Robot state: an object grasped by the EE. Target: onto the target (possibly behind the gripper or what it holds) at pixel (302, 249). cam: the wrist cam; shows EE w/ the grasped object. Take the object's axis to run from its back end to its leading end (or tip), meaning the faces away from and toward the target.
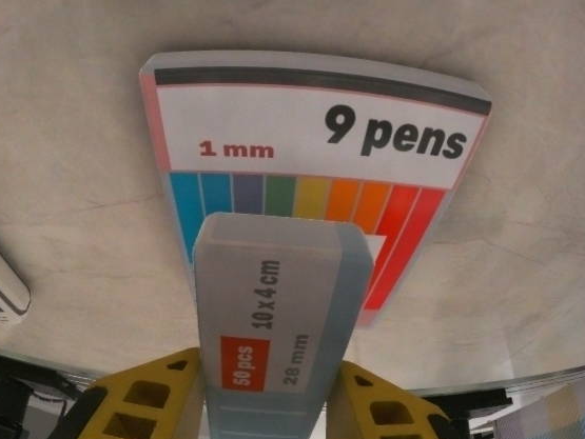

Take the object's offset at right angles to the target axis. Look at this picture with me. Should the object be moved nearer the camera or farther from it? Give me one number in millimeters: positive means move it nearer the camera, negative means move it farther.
+2.4 mm

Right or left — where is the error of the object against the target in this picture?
Left

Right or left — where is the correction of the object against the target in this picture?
Right

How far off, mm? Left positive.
11.1 mm

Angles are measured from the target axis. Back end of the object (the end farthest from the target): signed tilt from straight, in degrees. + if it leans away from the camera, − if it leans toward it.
-17°

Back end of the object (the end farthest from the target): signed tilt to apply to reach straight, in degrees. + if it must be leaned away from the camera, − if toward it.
17°

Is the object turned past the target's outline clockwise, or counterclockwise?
clockwise

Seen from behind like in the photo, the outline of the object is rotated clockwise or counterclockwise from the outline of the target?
clockwise
